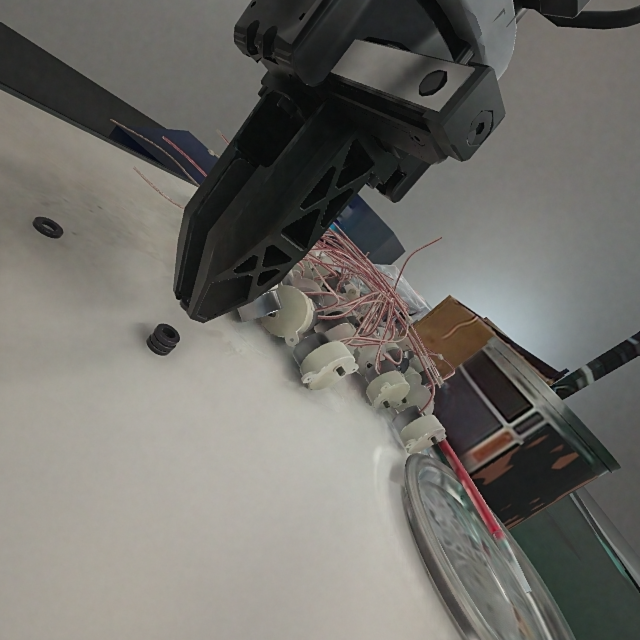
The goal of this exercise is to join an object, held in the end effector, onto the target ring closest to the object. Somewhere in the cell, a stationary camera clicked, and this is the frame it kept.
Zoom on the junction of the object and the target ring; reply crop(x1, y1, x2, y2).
crop(130, 270, 230, 370)
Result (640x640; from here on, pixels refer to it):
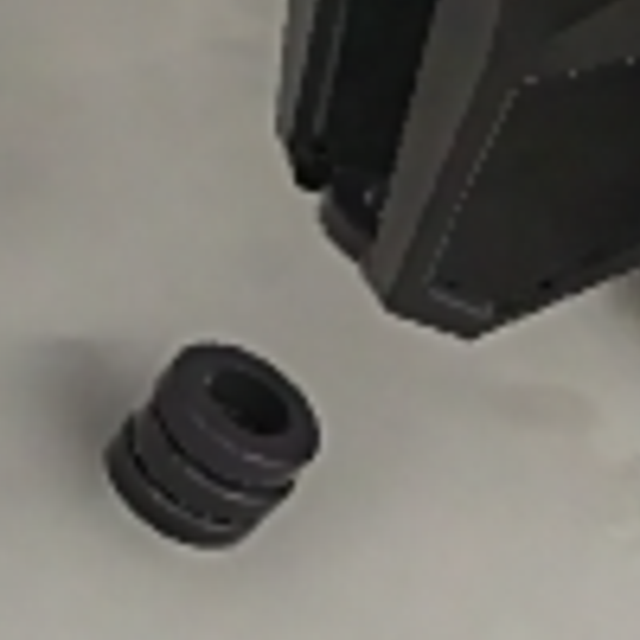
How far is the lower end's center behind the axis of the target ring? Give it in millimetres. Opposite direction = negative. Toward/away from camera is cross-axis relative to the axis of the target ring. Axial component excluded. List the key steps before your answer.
Lower end at x=398, y=241, target ring at x=250, y=401
Gap along the axis ≈ 14.0 mm
Pushed straight on, it lands at x=248, y=403
Its miss has a component of 3.6 px toward the viewer
Scale that way ≈ 9.76 px/mm
Offset = 3.6 / 9.76 = 0.4 mm
So: -0.4
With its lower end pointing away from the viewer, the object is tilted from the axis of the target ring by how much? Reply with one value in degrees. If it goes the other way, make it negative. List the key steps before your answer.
If it were straight, the object would be seen about 62° from end-on
It's seen about 61° from end-on
Its tail end leans 62 - 61 = 1° toward the viewer, so its lower end points away from the viewer
So: 1
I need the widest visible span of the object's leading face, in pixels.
179 px
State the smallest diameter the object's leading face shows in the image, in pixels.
82 px
